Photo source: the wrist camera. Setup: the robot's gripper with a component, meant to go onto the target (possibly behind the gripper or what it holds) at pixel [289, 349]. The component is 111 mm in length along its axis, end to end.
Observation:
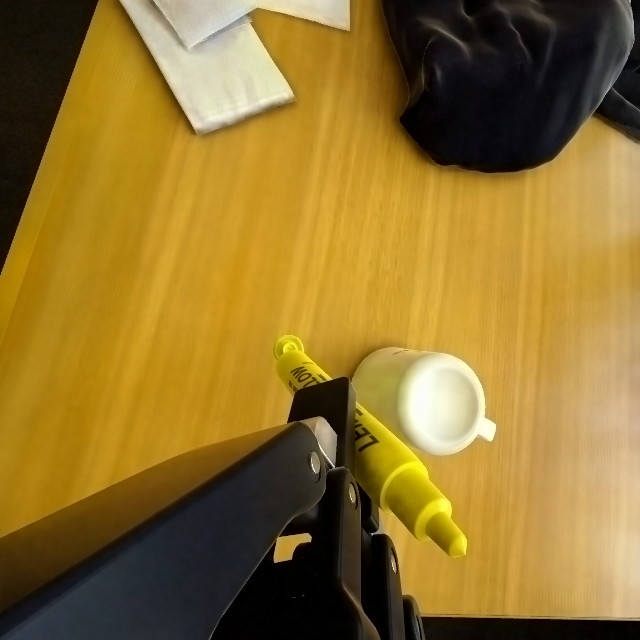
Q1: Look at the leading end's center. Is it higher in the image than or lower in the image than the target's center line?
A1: lower
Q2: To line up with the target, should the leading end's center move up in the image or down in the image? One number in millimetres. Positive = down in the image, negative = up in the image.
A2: -10
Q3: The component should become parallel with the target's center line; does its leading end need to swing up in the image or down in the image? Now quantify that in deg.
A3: 20° down
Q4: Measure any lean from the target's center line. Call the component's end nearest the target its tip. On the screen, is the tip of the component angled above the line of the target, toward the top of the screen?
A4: Yes
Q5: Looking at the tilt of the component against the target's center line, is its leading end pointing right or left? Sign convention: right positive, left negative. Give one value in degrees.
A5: -13
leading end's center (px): [291, 365]
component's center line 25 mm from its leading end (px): [309, 385]
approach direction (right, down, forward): [-0.21, 0.14, 0.97]
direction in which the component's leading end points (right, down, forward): [-0.40, -0.22, 0.89]
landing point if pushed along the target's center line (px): [286, 365]
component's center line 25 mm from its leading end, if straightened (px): [298, 365]
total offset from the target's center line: 10 mm
